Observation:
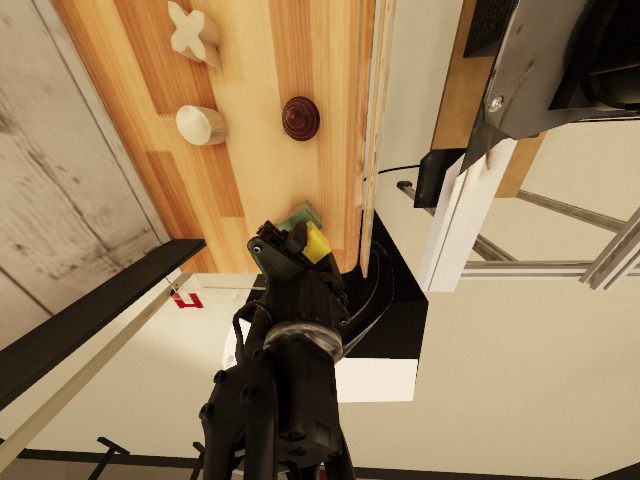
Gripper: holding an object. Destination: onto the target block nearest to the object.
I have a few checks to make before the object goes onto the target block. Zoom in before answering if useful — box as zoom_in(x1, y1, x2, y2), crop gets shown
zoom_in(220, 170, 400, 350)
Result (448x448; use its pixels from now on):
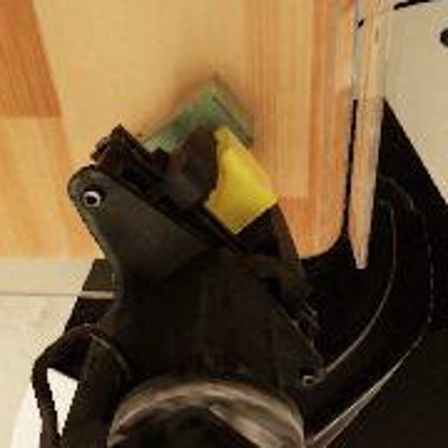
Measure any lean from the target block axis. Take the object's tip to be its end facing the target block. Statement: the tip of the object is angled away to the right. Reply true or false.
false
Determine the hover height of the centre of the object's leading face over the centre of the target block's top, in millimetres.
4 mm
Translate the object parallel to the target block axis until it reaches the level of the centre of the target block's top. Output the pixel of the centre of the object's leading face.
[220, 165]
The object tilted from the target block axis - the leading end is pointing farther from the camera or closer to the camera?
Farther
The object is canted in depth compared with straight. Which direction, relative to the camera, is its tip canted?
Away from the camera
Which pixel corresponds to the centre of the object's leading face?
[219, 169]
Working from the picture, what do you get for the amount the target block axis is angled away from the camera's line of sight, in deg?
30°
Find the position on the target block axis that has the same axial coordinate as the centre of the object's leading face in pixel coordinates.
[177, 162]
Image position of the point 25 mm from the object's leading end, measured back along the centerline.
[225, 194]
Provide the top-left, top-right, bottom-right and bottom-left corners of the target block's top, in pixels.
[105, 171], [211, 91], [255, 144], [150, 215]
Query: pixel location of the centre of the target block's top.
[178, 158]
